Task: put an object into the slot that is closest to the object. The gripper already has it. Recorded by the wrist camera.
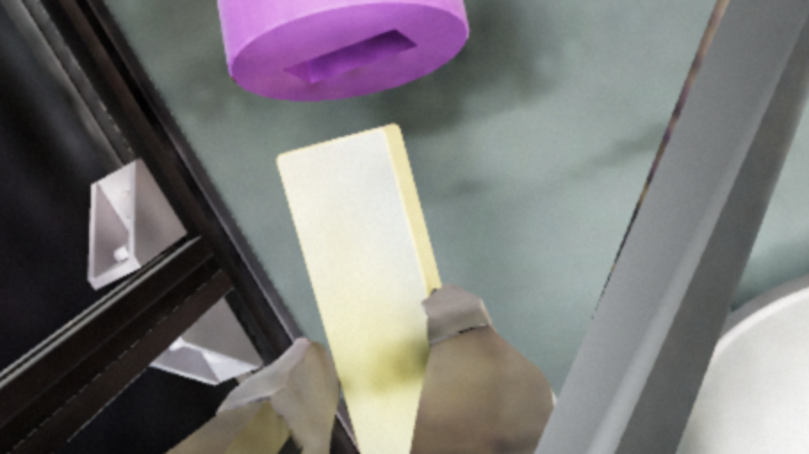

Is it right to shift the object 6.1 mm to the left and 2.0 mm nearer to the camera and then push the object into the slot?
Not yet. That move goes the wrong way. Tilt the object's rear end 5° to the left and 17° nearer to the camera, pivoting on its leading end. Turn it 3° anticlockwise, as seen from its rear end. Move the object 6.1 mm to the right and 2.0 mm nearer to the camera. Then push it straight in.
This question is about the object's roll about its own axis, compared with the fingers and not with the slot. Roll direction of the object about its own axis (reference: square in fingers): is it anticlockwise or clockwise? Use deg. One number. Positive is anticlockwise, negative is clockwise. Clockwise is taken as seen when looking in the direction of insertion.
6
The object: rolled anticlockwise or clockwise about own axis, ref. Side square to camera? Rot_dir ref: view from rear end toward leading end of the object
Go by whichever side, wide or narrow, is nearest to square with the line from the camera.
Anticlockwise
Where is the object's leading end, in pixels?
[336, 138]
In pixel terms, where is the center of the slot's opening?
[350, 57]
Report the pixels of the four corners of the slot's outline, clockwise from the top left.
[282, 69], [395, 28], [418, 45], [311, 83]
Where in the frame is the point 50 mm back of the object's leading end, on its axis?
[397, 357]
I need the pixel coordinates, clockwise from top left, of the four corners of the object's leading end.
[274, 155], [294, 149], [398, 122], [383, 126]
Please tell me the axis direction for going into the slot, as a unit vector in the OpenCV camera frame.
[-0.18, -0.97, 0.16]
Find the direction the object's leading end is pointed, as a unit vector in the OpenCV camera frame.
[-0.26, -0.96, -0.14]
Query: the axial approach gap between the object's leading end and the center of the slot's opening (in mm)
16.7 mm
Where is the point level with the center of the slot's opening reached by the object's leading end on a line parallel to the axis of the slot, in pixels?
[323, 66]
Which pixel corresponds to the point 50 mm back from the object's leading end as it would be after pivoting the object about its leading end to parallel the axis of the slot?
[378, 370]
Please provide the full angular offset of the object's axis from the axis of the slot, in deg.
18°
